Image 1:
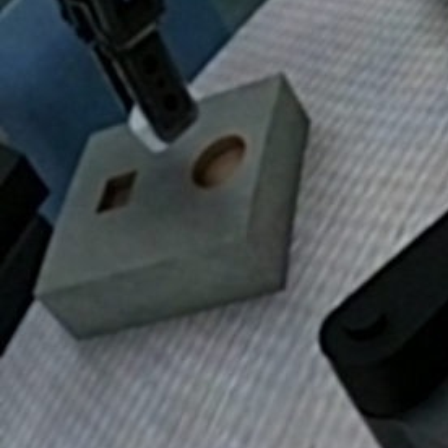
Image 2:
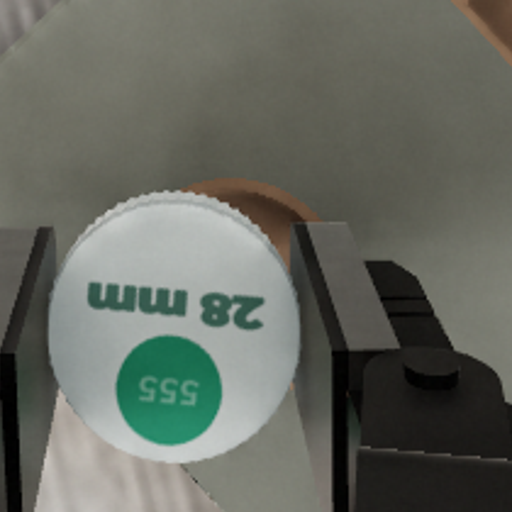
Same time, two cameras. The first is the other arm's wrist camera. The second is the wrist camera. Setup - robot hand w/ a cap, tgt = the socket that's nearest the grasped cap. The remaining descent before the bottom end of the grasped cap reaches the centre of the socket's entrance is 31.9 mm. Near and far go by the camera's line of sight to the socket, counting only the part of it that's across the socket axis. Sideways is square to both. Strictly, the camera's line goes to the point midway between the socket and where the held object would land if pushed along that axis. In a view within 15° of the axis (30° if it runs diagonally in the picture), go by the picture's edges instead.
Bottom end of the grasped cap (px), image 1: [171, 119]
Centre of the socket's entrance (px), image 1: [218, 160]
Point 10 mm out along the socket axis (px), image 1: [206, 142]
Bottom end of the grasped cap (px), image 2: [173, 312]
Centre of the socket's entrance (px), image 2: [233, 290]
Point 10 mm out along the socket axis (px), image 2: [230, 315]
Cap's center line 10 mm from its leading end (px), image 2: [173, 323]
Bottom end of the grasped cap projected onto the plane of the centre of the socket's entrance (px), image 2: [195, 233]
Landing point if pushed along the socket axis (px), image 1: [211, 178]

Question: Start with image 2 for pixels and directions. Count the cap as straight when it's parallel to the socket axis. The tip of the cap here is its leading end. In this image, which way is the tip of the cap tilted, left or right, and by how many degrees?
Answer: Left, 3 degrees

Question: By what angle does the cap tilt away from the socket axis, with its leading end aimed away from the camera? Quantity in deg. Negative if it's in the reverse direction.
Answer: 15

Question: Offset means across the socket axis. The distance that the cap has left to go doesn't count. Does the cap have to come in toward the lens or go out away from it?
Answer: out

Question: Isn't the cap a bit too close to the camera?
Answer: Yes

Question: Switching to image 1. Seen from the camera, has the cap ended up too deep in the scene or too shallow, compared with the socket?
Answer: Too shallow

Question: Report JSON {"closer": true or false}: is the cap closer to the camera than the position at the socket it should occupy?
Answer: {"closer": true}
